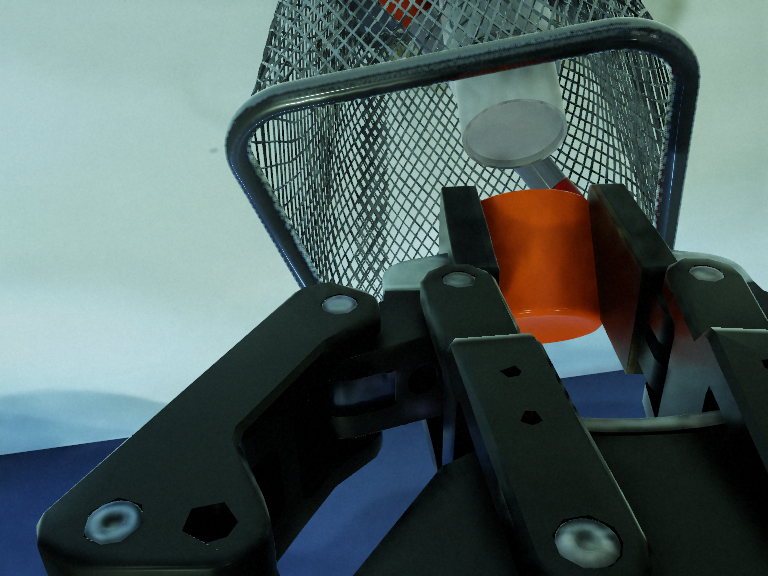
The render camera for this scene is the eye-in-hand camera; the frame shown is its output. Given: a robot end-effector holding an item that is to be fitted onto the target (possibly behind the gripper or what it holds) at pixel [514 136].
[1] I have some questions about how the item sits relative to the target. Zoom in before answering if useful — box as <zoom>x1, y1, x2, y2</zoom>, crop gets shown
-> <zoom>350, 50, 740, 440</zoom>
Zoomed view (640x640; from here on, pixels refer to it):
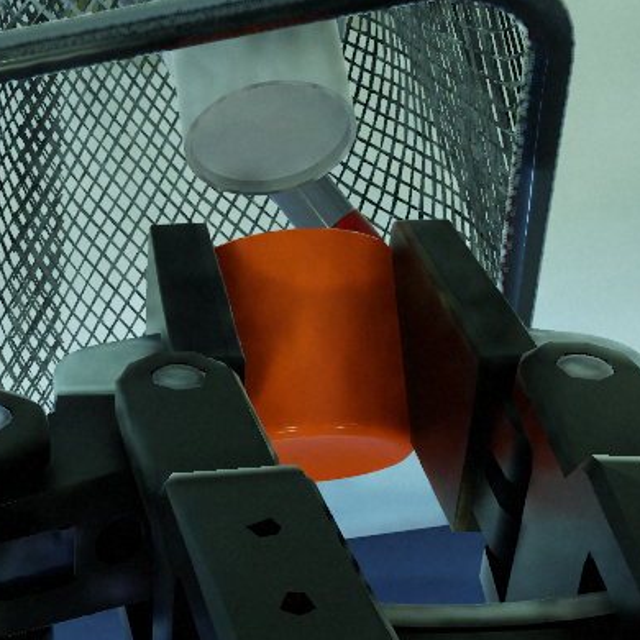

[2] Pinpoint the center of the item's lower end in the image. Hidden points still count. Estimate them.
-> (288, 270)

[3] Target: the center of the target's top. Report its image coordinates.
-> (270, 141)

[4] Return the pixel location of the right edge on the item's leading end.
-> (396, 258)

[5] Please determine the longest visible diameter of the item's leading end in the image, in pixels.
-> 214 px

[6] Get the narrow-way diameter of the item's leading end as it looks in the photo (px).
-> 79 px

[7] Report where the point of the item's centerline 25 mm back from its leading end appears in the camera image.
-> (304, 459)

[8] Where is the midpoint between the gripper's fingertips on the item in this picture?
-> (291, 298)

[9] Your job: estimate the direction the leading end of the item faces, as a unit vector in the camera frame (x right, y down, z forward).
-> [-0.03, -0.95, 0.30]

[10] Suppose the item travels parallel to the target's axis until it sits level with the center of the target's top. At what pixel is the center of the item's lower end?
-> (266, 140)

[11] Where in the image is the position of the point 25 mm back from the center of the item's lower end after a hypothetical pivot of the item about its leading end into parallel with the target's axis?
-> (316, 440)

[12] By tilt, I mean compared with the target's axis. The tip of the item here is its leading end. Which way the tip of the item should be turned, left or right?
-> It should be turned to the left.

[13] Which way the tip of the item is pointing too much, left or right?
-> It points too much to the right.

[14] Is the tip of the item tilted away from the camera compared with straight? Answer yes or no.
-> no

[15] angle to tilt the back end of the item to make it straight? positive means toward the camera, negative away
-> +13°

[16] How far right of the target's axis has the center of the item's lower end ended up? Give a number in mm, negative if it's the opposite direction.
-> 0
